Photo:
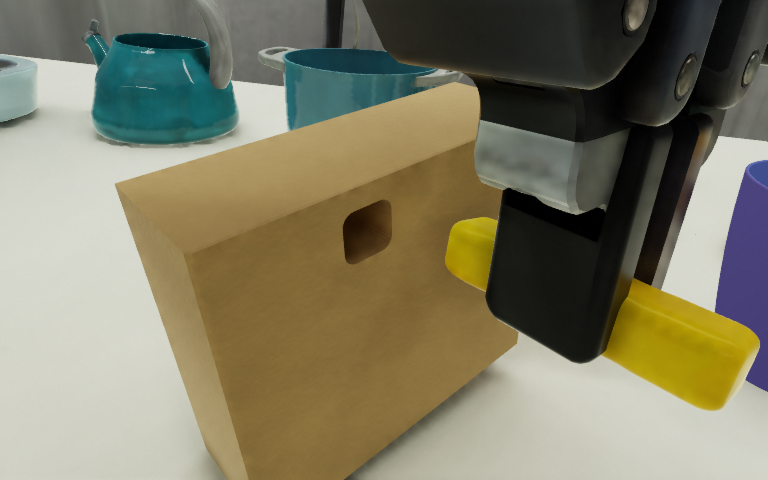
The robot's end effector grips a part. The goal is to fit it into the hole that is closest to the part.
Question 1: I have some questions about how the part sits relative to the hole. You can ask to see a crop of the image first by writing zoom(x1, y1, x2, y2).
zoom(250, 50, 680, 480)
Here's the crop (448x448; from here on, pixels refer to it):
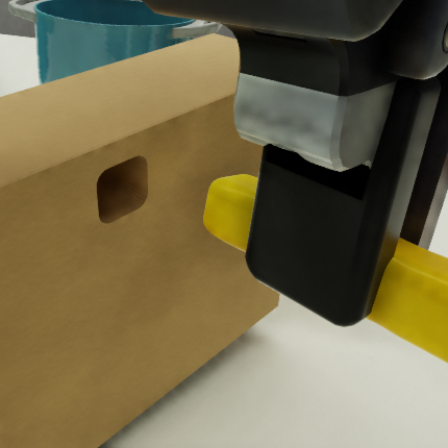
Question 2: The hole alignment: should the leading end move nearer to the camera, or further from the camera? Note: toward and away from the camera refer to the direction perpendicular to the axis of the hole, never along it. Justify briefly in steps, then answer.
Leading end at (219, 198), hole at (123, 189)
Gap along the axis ≈ 20.0 mm
Pushed straight in, it lands at (153, 164)
Its miss has a component of 13.9 px further from the camera
Scale that way ≈ 2.95 px/mm
Offset = 13.9 / 2.95 = 4.7 mm
=> Nearer
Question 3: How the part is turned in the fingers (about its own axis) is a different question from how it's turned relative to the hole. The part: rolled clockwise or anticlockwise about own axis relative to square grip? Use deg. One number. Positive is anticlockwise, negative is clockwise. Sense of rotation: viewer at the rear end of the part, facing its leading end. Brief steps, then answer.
Across its leading end, its midline runs from (214, 223) to (224, 173)
Square in the fingers, that would run from (216, 222) to (223, 173)
So it's rolled about 5° clockwise
=> -5
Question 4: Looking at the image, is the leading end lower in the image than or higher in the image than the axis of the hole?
Higher
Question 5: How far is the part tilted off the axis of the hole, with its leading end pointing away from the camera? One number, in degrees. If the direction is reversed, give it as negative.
2
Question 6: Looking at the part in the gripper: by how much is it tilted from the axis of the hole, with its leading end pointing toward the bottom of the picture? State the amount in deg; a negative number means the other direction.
1
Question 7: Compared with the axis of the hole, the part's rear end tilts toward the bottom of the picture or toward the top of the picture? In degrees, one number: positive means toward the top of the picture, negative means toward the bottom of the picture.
1
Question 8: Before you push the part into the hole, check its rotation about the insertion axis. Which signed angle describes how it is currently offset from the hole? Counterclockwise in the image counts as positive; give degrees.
-14°
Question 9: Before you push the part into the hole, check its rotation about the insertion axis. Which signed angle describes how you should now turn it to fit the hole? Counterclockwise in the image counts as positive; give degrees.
+14°
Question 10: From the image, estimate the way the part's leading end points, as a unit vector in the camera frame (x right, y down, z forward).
[-0.64, -0.36, 0.68]
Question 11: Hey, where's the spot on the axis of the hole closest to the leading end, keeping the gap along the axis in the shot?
(188, 228)
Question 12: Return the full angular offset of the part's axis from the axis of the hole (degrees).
3
